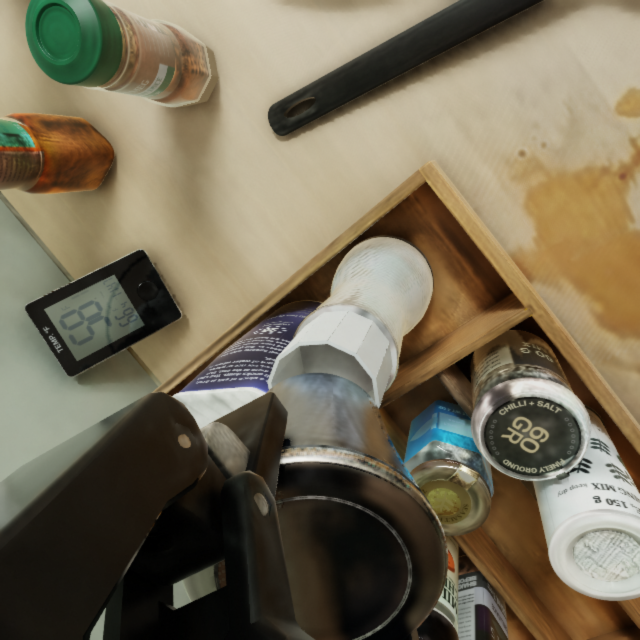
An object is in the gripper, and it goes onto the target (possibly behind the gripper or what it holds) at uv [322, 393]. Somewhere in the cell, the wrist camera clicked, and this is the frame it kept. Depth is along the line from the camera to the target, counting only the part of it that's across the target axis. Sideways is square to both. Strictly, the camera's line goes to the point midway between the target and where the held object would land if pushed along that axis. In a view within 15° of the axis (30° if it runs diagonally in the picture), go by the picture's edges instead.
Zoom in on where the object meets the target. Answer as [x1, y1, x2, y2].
[100, 230, 480, 610]
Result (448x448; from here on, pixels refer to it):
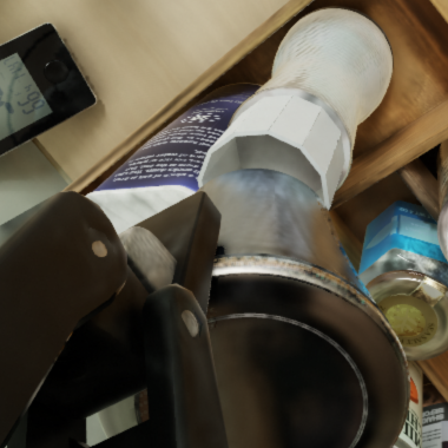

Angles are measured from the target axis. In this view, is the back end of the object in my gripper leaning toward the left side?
No

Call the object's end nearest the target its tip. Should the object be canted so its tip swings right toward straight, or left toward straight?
Right

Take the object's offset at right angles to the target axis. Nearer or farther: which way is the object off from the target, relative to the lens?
Farther

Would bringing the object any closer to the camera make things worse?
No

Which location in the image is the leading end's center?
x=255, y=239

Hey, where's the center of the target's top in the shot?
x=261, y=193

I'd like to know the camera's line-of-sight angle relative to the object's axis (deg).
32°

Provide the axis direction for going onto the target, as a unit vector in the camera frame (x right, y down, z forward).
[0.26, -0.31, 0.91]

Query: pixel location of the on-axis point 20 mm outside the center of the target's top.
x=242, y=226

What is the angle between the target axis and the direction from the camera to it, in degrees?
31°

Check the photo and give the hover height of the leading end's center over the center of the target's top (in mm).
6 mm

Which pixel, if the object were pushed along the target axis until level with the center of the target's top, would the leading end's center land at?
x=261, y=228

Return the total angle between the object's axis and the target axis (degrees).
15°
